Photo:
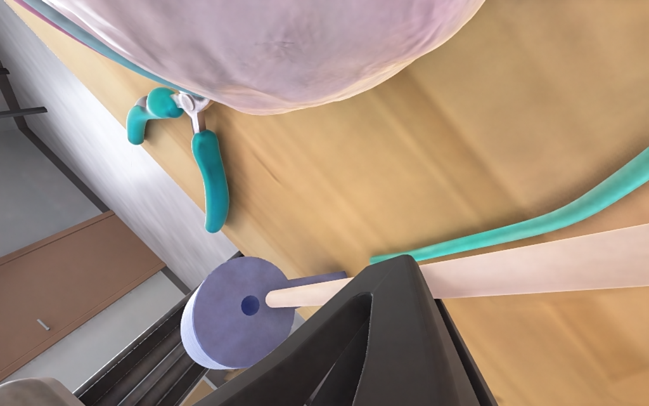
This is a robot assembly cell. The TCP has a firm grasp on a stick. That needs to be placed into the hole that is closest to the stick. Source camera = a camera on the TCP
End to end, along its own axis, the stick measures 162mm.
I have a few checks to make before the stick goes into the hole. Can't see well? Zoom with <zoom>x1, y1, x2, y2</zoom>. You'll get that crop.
<zoom>210, 250, 310, 350</zoom>
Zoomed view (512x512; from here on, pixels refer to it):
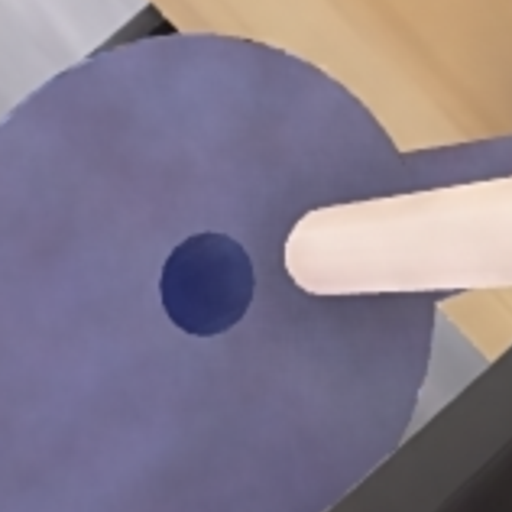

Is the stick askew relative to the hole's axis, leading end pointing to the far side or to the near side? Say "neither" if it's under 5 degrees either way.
neither

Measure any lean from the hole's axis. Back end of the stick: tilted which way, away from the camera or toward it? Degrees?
Toward the camera, 2°

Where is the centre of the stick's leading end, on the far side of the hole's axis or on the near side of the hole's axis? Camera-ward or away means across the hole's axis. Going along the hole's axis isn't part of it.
far side

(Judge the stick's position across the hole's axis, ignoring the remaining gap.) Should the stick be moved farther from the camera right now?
No

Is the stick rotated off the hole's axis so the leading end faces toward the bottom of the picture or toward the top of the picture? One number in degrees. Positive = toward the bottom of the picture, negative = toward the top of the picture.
-9

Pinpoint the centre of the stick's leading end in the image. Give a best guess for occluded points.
(309, 252)

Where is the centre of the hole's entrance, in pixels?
(208, 283)

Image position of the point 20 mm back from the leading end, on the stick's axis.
(409, 239)

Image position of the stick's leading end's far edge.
(336, 236)

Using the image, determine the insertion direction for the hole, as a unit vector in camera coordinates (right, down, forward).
[-0.56, 0.50, 0.66]

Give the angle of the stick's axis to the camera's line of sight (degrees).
25

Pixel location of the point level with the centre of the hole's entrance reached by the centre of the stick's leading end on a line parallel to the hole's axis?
(271, 272)

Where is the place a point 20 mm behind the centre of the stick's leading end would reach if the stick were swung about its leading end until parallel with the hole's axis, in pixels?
(401, 202)
